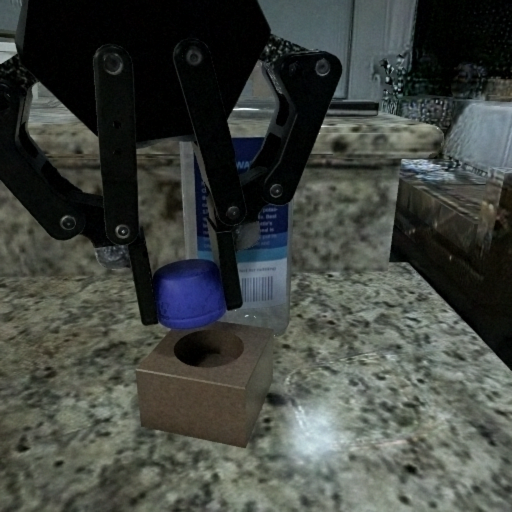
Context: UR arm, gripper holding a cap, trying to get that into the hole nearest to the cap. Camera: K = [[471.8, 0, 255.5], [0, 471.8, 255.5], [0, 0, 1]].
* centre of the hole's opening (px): (209, 347)
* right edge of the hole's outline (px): (244, 345)
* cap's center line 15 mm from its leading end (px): (188, 284)
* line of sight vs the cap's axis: 66 degrees
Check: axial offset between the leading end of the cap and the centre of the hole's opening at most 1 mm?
no
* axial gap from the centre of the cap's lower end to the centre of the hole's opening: 18.4 mm
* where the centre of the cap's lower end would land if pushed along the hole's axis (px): (194, 352)
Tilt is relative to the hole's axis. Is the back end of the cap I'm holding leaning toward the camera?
No.
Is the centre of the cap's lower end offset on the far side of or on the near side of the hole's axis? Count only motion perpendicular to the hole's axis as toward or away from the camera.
near side
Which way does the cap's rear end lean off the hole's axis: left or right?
left
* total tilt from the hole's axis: 7 degrees
